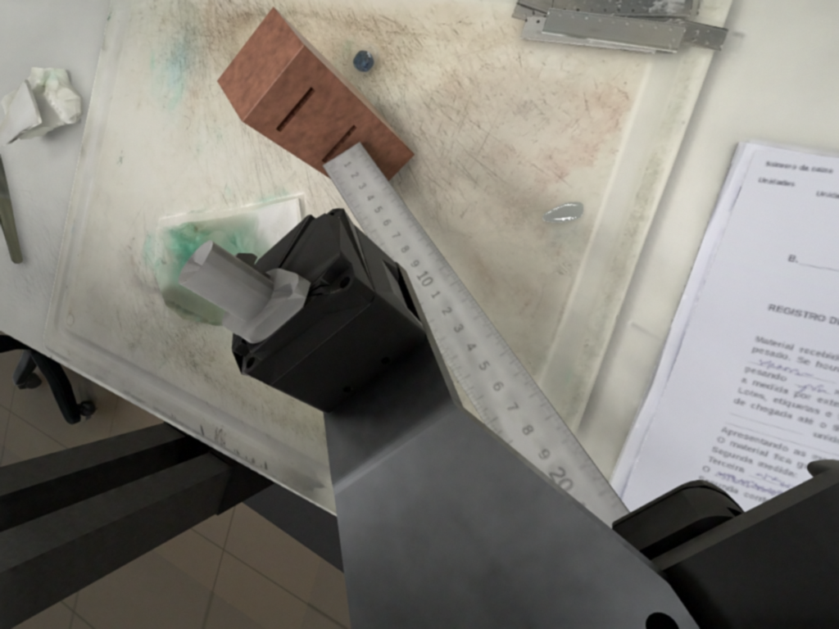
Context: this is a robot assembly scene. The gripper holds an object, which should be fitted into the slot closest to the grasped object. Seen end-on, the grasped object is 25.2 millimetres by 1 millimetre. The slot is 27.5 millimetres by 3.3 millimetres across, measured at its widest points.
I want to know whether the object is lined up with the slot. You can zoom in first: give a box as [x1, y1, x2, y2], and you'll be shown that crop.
[280, 130, 450, 300]
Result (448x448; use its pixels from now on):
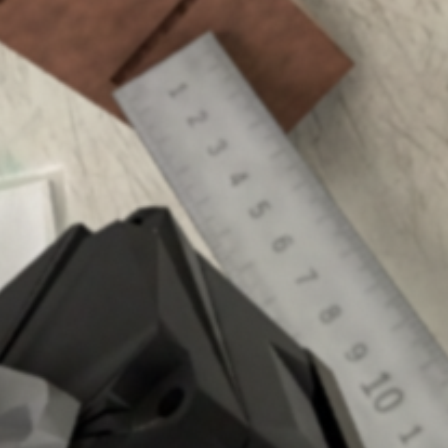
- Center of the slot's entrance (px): (155, 37)
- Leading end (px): (161, 63)
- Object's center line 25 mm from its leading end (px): (208, 133)
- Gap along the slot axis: 6.8 mm
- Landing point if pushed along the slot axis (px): (147, 44)
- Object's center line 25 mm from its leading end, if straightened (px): (215, 137)

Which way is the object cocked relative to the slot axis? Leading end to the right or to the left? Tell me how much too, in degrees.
Right, 1 degree

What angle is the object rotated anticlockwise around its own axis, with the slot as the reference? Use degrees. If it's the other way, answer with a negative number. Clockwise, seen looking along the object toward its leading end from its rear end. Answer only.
-18

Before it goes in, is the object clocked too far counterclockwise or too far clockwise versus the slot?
clockwise

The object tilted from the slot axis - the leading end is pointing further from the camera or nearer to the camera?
Further

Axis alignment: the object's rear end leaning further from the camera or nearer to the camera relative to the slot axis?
Nearer
